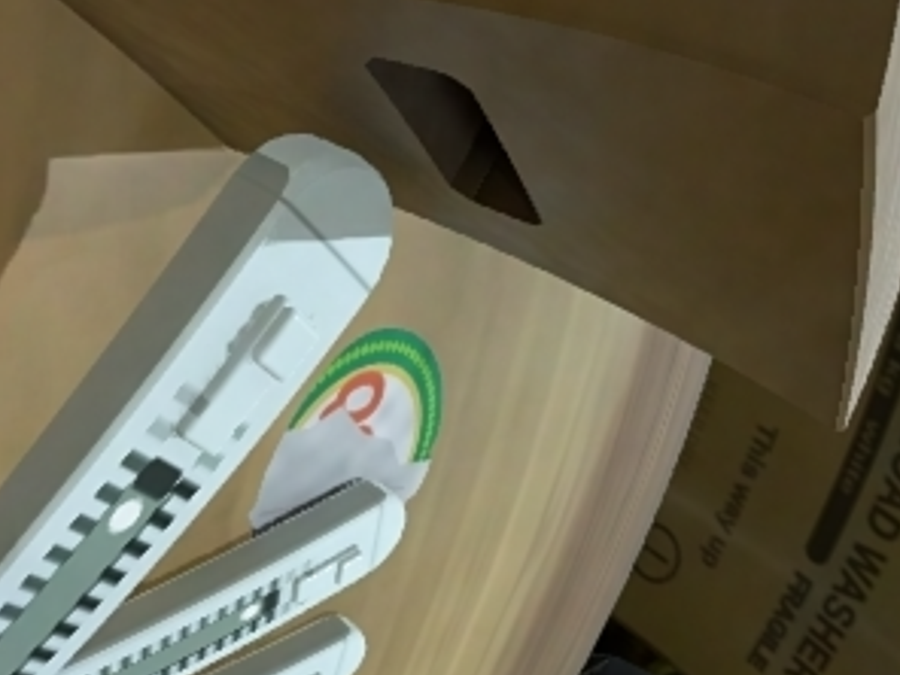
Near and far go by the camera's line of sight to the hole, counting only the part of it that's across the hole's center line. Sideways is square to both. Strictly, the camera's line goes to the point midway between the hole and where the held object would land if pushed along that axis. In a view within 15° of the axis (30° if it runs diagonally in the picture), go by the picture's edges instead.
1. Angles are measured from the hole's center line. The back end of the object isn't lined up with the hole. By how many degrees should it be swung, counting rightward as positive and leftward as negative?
+5°

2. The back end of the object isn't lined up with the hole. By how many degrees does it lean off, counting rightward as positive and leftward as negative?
-5°

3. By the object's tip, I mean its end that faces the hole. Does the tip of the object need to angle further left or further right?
Further left

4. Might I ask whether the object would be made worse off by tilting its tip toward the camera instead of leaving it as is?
Yes

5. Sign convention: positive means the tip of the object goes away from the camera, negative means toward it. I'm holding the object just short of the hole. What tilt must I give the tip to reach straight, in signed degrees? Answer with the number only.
4

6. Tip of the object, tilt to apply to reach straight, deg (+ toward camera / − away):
-4°

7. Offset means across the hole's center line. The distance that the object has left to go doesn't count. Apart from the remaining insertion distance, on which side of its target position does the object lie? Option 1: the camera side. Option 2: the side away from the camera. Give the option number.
2

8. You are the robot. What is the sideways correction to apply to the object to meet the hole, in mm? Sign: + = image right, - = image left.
+9.0 mm

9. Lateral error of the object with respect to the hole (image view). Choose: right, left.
Left
